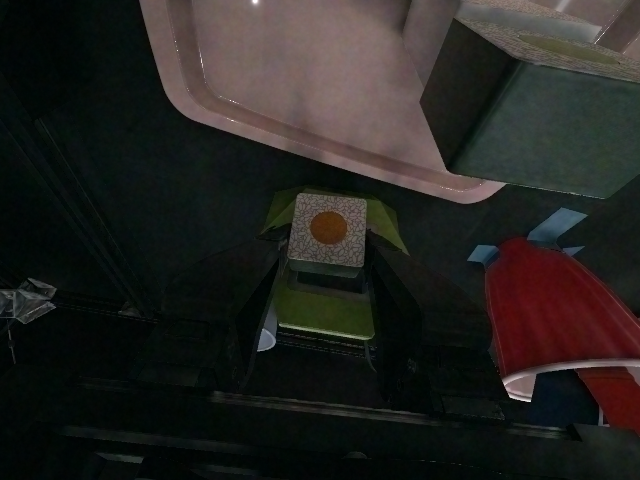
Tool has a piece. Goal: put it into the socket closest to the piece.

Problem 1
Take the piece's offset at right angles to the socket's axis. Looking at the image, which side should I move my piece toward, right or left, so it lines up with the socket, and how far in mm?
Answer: Right, 7 mm
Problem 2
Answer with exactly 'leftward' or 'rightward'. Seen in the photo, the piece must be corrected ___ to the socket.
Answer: rightward
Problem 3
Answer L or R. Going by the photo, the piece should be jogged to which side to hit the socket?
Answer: R
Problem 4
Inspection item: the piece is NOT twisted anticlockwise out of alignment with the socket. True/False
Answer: False
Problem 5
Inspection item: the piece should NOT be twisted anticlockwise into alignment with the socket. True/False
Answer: True
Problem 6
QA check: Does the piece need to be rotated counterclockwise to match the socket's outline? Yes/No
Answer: No
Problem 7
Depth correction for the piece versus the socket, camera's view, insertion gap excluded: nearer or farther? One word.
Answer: nearer
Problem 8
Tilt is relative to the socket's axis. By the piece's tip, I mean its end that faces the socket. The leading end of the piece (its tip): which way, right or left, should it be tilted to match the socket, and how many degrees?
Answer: Left, 3°
